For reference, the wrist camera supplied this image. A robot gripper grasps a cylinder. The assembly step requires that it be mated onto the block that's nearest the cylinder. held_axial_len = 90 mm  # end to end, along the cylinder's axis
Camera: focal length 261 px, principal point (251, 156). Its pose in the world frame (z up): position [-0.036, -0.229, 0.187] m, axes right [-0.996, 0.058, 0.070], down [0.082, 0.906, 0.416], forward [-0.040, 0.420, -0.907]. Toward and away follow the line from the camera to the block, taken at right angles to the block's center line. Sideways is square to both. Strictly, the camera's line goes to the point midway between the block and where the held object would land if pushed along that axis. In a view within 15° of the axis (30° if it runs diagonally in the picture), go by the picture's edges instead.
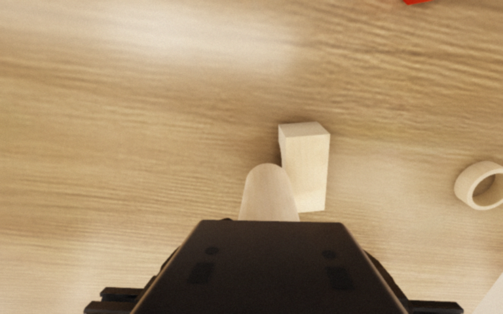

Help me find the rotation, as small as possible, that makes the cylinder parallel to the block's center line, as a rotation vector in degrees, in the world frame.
[-9, -6, 0]

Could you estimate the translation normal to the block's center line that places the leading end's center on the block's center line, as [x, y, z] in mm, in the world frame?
[-28.3, 0.4, 0.0]

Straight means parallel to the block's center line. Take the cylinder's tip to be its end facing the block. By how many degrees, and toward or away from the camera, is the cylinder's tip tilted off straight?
11 degrees, away from the camera.

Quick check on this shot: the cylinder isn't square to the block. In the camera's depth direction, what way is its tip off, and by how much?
Away from the camera, 11°

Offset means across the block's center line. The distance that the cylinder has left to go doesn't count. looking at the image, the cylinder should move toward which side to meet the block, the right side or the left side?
the right side

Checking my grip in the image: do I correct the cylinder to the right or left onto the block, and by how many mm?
Right, 26.7 mm

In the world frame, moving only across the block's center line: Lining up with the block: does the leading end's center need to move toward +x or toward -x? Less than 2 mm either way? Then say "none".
-x

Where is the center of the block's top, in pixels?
(306, 176)

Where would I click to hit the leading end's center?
(267, 183)

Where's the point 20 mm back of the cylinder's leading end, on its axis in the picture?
(268, 196)

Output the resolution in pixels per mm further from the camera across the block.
1.2

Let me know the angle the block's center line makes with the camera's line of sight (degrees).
33

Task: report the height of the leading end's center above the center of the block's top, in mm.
5.5

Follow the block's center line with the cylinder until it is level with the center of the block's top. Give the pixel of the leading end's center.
(266, 179)

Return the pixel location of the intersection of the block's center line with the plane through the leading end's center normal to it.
(308, 180)
